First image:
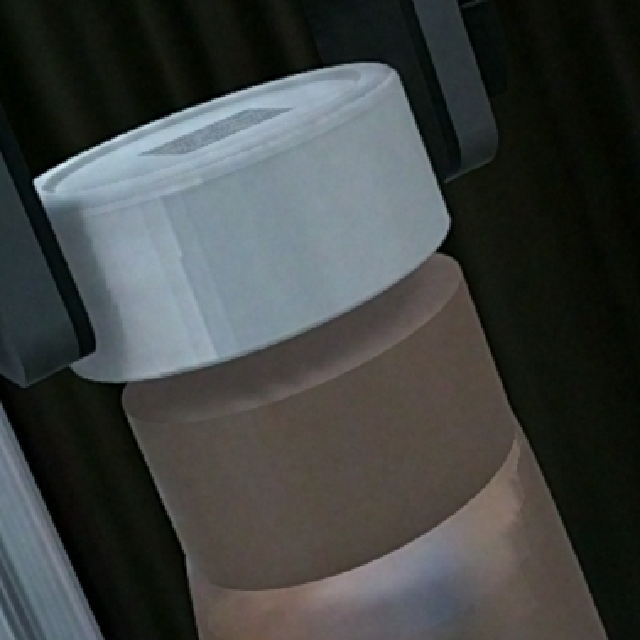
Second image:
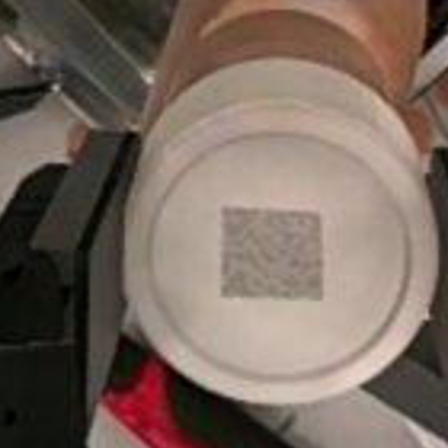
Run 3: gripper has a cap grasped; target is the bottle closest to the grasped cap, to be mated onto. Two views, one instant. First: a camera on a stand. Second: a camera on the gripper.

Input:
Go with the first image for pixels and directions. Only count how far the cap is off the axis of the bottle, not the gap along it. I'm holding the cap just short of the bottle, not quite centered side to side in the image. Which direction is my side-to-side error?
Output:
Leftward.
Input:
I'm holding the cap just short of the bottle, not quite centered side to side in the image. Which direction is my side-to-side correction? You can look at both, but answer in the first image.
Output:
Rightward.
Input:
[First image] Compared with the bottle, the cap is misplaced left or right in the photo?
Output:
Left
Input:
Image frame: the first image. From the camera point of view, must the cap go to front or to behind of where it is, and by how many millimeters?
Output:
To front, 3 mm
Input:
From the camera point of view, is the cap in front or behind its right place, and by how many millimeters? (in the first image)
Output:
Behind, 3 mm
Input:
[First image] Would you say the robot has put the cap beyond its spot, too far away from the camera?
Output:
Yes
